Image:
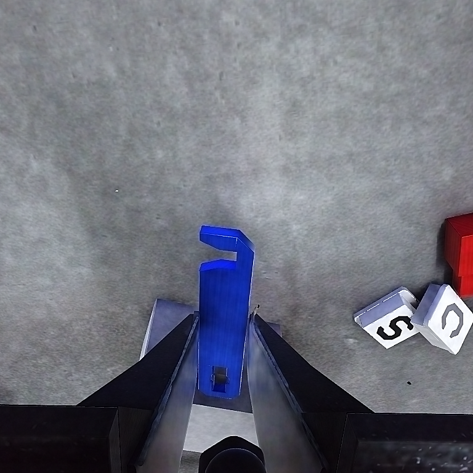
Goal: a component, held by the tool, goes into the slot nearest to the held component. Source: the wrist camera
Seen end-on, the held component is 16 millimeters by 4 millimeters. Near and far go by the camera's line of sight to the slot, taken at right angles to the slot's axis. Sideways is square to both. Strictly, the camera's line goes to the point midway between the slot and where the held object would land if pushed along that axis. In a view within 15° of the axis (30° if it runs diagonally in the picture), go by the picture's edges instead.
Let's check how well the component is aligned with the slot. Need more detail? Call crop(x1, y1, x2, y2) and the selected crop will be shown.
crop(130, 270, 310, 450)
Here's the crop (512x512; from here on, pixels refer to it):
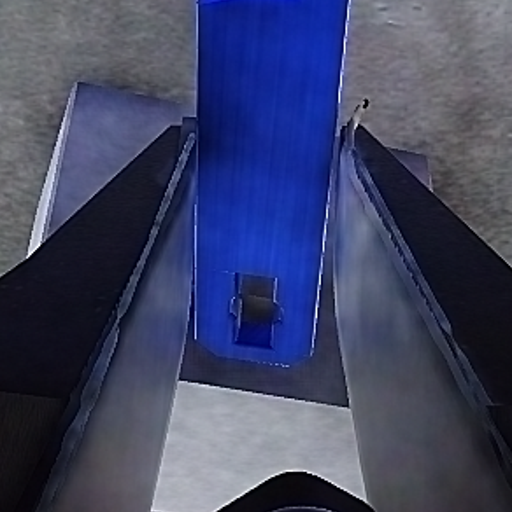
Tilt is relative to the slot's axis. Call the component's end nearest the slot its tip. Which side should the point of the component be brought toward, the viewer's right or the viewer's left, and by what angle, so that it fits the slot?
The viewer's left, 13.9°
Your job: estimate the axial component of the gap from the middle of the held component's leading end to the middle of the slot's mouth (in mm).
6 mm
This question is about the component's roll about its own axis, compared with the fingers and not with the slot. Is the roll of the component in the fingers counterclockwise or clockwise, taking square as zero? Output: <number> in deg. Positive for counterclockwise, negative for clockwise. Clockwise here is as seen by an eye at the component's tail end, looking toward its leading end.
-8.1
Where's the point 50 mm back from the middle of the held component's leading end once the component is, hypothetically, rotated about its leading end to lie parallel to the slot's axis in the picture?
(379, 106)
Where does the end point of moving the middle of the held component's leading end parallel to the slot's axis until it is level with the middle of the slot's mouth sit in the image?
(241, 374)
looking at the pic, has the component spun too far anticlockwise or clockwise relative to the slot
clockwise
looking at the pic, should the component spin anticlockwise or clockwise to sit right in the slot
anticlockwise
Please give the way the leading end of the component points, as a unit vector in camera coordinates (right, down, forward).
[-0.06, 0.82, 0.58]
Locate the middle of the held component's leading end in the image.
(254, 349)
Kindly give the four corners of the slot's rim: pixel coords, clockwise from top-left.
(190, 284), (303, 304), (303, 338), (187, 317)
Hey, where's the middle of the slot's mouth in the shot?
(246, 311)
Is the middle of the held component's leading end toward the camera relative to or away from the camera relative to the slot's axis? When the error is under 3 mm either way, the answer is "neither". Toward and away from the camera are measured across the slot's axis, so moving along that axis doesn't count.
toward
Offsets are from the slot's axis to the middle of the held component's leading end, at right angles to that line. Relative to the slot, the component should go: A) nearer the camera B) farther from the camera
B
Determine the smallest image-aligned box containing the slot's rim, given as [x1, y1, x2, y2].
[187, 284, 303, 338]
